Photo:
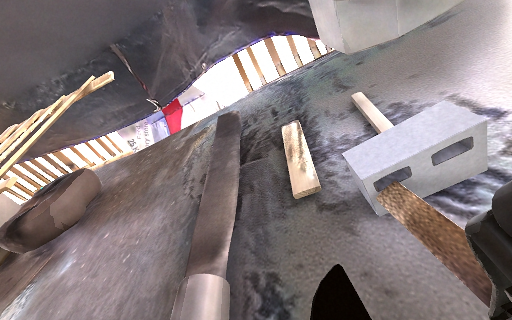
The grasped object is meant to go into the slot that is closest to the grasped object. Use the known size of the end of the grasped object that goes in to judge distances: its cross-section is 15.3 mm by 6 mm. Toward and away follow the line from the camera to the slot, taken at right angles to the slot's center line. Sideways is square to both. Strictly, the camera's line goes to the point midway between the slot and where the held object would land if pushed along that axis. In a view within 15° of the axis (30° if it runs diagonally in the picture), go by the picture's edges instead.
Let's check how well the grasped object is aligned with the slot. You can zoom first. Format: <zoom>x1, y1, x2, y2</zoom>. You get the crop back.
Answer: <zoom>330, 150, 490, 310</zoom>
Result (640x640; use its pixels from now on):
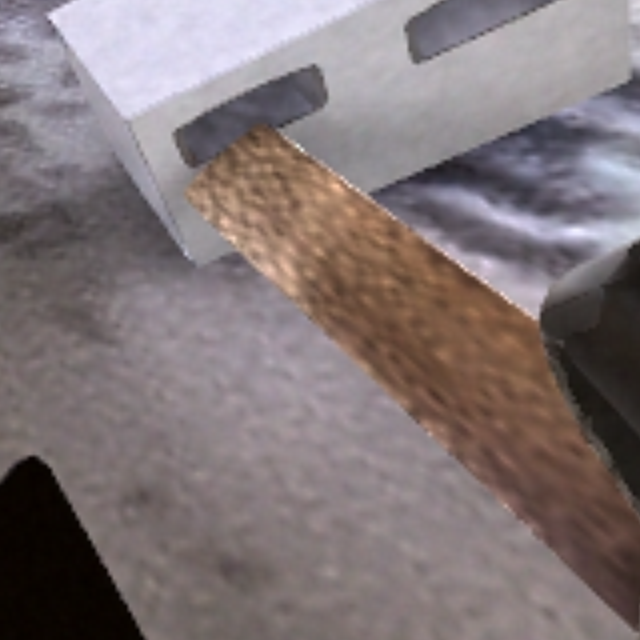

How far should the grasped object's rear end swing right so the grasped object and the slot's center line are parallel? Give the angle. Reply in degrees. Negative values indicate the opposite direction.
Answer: -8.4

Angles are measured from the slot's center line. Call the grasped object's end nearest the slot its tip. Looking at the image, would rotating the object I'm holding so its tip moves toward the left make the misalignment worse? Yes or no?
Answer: Yes

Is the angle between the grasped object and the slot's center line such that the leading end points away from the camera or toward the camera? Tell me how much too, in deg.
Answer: 2.0° away

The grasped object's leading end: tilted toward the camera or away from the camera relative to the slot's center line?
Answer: Away

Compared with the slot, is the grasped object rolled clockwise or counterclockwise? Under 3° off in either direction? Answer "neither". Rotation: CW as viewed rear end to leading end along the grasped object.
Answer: Counterclockwise

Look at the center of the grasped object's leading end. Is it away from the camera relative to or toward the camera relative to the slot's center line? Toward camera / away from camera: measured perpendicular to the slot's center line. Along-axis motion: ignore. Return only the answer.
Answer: Away
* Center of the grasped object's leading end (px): [229, 165]
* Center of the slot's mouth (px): [249, 116]
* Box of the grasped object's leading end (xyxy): [182, 122, 278, 207]
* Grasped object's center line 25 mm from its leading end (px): [372, 285]
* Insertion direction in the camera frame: [-0.08, -0.56, 0.82]
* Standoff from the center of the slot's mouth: 1.6 mm
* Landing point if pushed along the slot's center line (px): [223, 157]
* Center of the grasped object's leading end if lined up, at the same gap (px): [256, 123]
